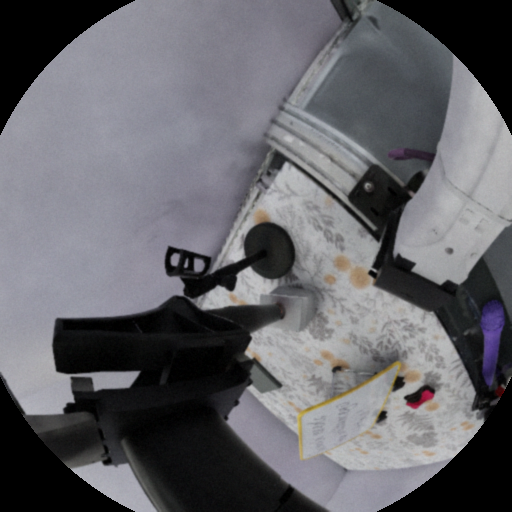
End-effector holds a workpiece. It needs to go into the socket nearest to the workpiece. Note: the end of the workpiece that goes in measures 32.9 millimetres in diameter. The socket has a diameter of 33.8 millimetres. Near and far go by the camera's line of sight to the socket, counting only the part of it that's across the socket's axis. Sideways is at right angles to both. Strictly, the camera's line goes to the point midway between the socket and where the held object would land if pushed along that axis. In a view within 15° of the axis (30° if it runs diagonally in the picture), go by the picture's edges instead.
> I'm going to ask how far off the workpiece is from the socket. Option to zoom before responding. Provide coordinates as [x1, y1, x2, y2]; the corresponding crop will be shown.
[210, 240, 310, 340]
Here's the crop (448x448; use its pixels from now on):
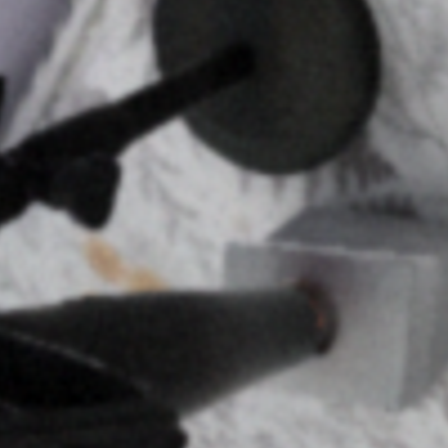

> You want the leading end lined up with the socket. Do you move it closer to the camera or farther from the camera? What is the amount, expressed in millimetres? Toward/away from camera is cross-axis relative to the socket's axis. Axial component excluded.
1.8 mm closer
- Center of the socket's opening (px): (297, 321)
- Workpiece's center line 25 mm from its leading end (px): (261, 332)
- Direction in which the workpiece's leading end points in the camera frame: [0.51, 0.14, 0.85]

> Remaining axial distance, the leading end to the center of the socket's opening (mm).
Can't tell exactly from this far: roughly 0 to 28 mm. A closer look would settle it.
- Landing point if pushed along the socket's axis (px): (294, 324)
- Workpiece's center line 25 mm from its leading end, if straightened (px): (263, 332)
